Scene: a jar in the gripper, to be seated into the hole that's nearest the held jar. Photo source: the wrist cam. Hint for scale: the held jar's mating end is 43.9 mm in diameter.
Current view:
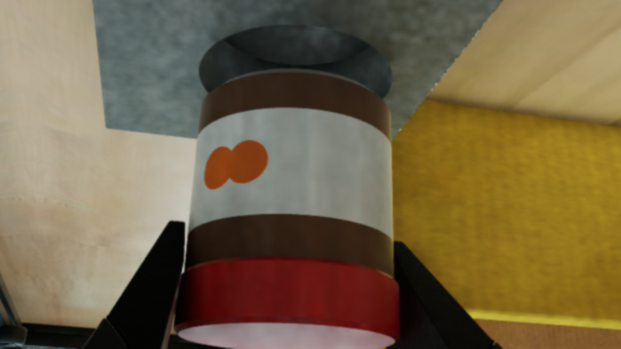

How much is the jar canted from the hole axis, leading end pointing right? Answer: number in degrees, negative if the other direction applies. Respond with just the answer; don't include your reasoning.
0
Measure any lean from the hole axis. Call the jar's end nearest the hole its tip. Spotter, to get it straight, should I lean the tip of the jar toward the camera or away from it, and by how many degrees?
Away from the camera, 2°
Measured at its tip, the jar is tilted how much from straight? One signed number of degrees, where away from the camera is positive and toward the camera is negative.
-2°
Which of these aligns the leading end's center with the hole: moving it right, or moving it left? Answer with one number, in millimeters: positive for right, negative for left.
-0.3
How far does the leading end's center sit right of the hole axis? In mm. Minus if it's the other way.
0.3
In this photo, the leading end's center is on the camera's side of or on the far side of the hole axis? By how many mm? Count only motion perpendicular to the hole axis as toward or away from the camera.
far side, 2.9 mm
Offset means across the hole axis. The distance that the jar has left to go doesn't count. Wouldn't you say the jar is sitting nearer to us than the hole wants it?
No
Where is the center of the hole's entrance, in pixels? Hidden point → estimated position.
[295, 80]
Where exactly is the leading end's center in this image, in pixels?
[295, 111]
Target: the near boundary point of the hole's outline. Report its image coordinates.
[297, 24]
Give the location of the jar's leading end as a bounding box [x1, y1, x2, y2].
[202, 65, 388, 147]
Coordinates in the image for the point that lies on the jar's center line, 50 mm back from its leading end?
[287, 329]
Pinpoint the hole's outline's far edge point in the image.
[293, 123]
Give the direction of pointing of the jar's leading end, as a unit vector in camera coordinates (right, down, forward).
[0.03, -0.93, 0.38]
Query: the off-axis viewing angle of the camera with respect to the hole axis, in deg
60°
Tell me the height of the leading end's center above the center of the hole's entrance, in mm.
6.5 mm
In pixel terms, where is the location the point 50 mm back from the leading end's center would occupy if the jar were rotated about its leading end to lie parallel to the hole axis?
[286, 328]
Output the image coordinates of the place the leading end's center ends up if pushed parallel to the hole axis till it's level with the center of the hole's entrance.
[296, 86]
